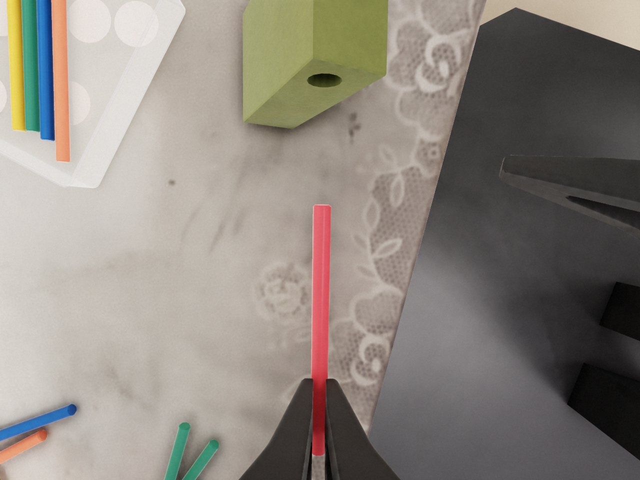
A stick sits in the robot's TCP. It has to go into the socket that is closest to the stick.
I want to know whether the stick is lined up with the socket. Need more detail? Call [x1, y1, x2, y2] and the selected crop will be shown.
[150, 30, 500, 380]
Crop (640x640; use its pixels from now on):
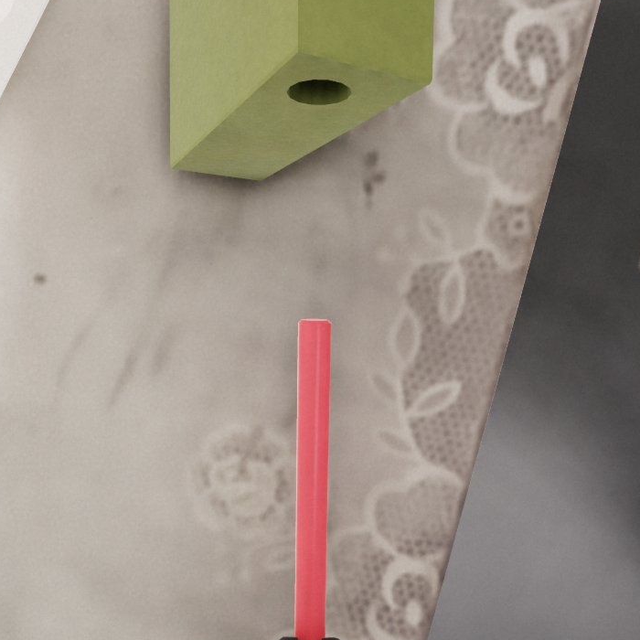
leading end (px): (314, 319)
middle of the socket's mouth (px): (319, 92)
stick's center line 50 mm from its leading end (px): (309, 632)
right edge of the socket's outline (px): (351, 93)
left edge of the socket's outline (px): (286, 92)
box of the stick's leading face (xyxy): [298, 318, 331, 320]
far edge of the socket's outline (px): (318, 105)
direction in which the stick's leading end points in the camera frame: [0.01, -0.99, -0.17]

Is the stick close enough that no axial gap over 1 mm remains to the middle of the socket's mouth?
no
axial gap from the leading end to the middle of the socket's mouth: 34 mm
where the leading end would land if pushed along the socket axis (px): (317, 83)

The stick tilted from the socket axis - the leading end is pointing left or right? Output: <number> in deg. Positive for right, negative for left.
0

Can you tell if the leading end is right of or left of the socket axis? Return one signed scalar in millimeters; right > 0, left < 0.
0

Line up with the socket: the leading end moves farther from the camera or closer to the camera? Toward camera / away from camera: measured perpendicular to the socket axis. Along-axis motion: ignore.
farther

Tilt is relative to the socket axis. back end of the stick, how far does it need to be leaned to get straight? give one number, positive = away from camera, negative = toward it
-6°
